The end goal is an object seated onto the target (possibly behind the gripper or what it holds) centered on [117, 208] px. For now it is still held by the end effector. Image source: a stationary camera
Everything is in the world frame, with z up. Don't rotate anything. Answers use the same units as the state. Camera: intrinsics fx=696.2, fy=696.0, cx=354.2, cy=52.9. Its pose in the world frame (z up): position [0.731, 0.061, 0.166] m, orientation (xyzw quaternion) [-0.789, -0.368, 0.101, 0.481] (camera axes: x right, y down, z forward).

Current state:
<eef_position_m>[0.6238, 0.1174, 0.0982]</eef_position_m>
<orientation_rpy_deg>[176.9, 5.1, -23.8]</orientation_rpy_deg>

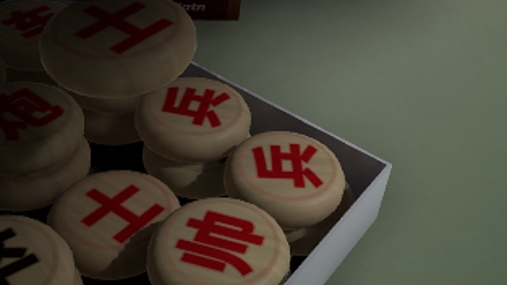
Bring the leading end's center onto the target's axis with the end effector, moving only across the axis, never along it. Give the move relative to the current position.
[0.0020, -0.0016, 0.0000]
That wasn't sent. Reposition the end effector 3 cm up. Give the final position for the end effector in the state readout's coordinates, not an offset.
[0.6238, 0.1174, 0.1282]
